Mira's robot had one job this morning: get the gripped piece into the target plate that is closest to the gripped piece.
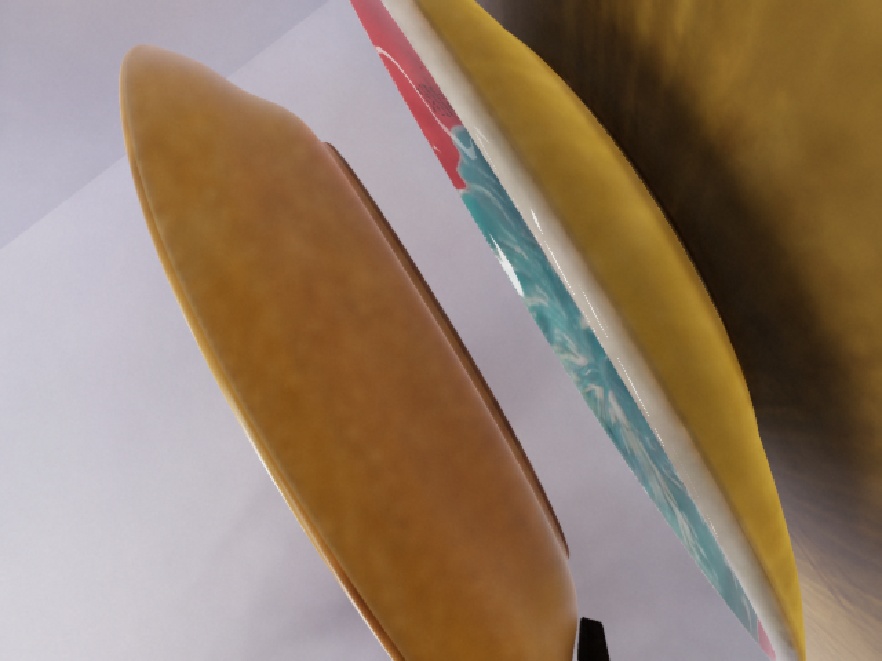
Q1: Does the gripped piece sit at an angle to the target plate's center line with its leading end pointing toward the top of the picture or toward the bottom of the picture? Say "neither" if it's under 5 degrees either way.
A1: neither
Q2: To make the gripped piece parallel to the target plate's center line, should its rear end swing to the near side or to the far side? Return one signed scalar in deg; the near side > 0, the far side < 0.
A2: -13.0
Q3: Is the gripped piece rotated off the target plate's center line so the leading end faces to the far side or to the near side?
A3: far side
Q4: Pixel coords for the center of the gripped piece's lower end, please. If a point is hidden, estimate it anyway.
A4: (441, 347)
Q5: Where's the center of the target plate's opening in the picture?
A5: (531, 292)
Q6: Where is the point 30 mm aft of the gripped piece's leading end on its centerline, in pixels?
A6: (357, 396)
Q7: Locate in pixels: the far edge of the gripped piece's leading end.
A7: (432, 352)
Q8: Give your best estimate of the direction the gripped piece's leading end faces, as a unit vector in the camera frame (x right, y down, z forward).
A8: [0.86, -0.50, 0.08]
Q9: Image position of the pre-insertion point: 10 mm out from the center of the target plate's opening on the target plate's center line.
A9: (504, 308)
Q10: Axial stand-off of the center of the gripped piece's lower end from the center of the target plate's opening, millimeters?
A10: 33.1 mm
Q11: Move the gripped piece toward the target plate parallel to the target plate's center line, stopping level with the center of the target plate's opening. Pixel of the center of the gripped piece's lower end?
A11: (533, 292)
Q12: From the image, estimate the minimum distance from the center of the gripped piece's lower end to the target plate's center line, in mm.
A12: 10.2 mm
